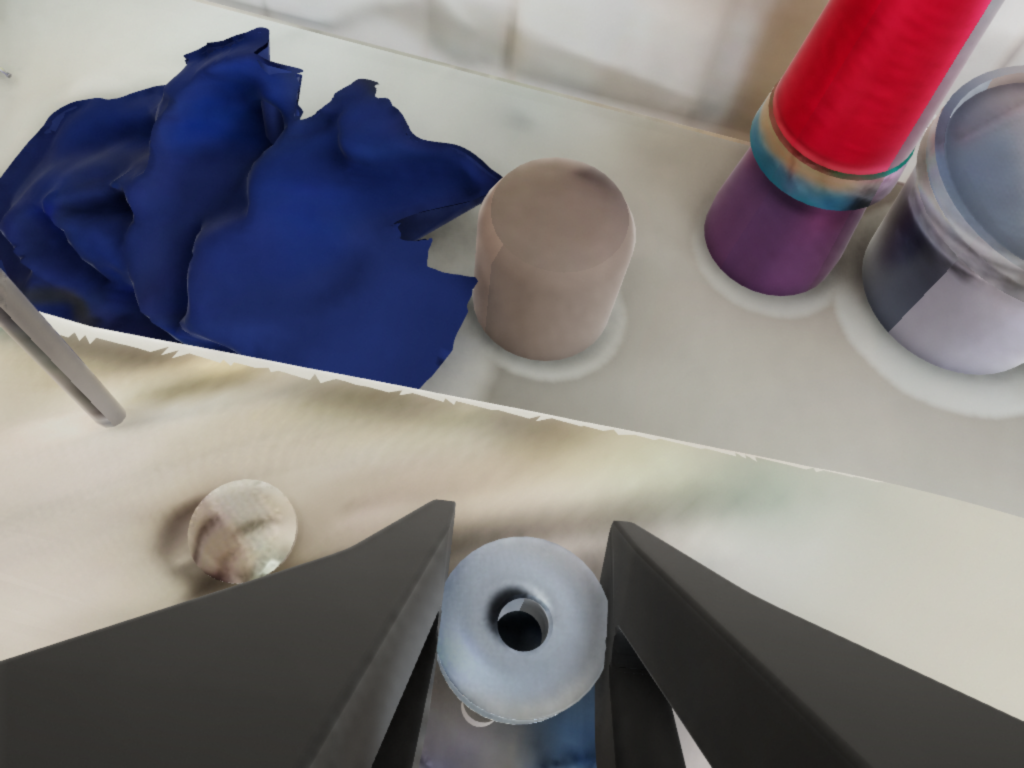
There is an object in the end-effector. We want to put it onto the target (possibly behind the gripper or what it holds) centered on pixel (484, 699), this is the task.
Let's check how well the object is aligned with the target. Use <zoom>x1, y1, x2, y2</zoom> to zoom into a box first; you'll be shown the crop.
<zoom>390, 528, 630, 768</zoom>
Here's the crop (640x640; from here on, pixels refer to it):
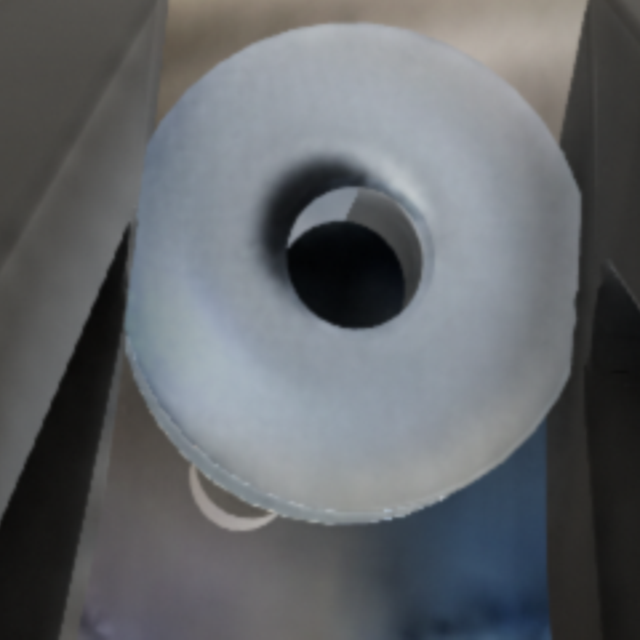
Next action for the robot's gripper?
Shift the object 3.7 mm to the left and 7.0 mm toward the bottom of the picture. Then slide it straight on.
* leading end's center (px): [340, 286]
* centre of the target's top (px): [251, 457]
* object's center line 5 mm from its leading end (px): [349, 269]
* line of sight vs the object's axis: 10 deg
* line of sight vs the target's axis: 5 deg
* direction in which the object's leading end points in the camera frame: [-0.07, 0.42, 0.90]
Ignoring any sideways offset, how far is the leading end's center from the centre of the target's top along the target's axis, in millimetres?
Can't tell exactly from nearly end-on: about 0 to 11 mm. A side view would settle it.
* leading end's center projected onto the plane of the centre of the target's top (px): [326, 311]
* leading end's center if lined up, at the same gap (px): [259, 442]
